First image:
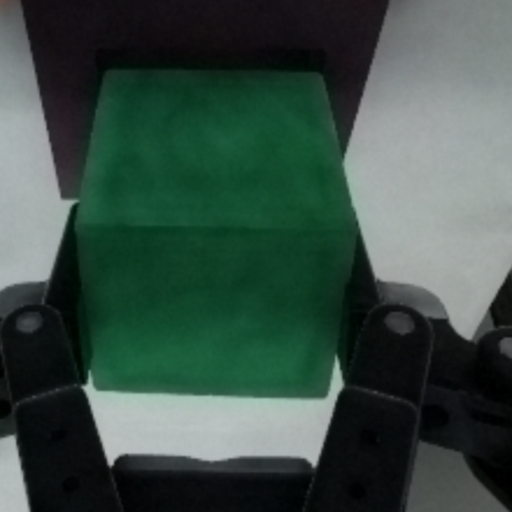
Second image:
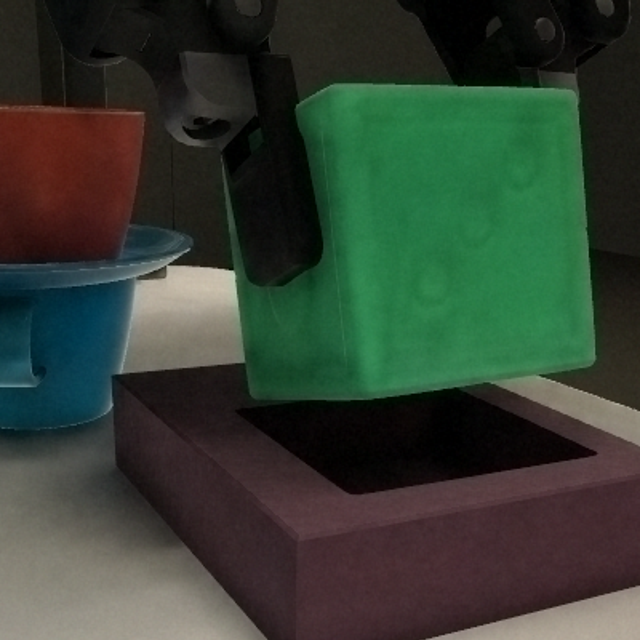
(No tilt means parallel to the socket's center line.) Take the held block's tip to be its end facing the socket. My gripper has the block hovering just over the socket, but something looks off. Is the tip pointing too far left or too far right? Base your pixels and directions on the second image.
Too far right.

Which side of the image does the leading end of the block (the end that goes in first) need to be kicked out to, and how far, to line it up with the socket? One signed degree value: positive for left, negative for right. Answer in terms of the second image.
9°

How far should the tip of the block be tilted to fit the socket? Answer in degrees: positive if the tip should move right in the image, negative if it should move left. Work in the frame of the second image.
-9°

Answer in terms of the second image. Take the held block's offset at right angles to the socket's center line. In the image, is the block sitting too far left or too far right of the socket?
Right

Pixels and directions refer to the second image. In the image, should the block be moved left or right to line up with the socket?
Left

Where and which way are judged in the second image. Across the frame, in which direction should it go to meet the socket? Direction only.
left

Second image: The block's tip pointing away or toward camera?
toward

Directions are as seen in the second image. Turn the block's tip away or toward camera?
away
